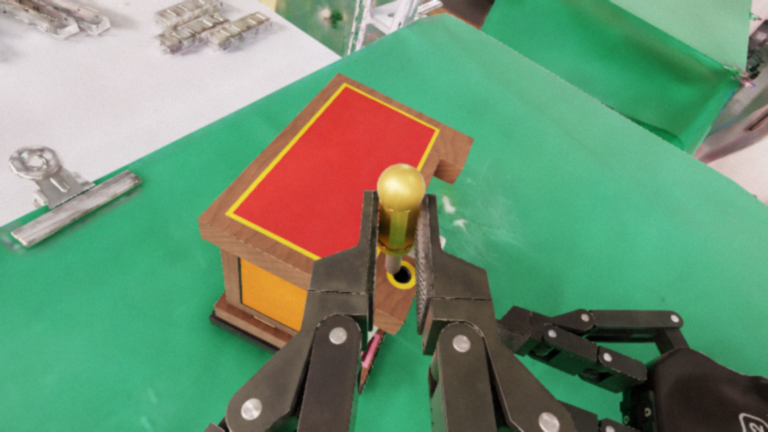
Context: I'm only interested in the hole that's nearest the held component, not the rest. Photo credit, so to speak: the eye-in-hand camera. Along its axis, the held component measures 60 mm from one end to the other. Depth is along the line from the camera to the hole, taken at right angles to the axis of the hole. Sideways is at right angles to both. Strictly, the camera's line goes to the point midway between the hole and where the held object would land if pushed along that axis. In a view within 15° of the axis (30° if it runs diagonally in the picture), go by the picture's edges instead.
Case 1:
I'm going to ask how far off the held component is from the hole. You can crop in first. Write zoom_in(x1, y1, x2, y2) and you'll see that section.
zoom_in(340, 220, 440, 320)
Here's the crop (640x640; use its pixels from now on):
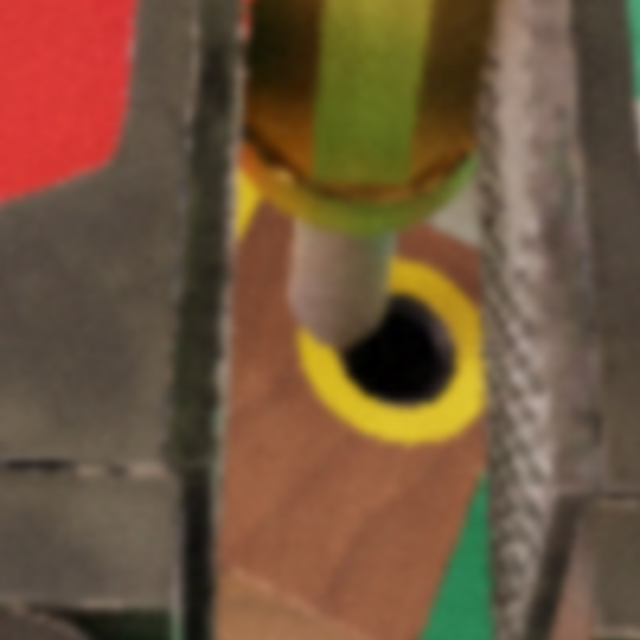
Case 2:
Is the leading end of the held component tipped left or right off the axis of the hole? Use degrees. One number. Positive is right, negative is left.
11
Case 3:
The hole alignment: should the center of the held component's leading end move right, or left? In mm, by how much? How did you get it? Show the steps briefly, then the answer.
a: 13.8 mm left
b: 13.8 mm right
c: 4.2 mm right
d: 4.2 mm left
Leading end at (335, 320), hole at (396, 348)
Gap along the axis ≈ 1.0 mm
Pushed straight in, it lands at (331, 327)
Its miss has a component of 66.1 px left
Scale that way ≈ 15.88 px/mm
Offset = 66.1 / 15.88 = 4.2 mm
Final answer: c
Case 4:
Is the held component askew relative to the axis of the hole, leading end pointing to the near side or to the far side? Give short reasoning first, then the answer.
Leading end at (335, 320)
30 mm back along its center line: (362, 66)
If it were straight, that would be at (494, 59)
The difference has a component of 65.8 px to the near side
At about 14.62 px/mm, that's 65.8 / 14.62 = 4.5 mm
Its top leans asin(4.5 / 30) = 9° that way, so its leading end points to the far side
Final answer: far side
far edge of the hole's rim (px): (422, 307)
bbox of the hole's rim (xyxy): [342, 297, 450, 399]
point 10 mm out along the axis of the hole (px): (446, 272)
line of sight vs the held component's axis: 27 degrees
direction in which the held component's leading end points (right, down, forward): [-0.03, 0.56, 0.83]
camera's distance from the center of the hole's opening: 15.8 cm
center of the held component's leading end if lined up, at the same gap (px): (401, 340)
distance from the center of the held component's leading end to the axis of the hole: 4.4 mm
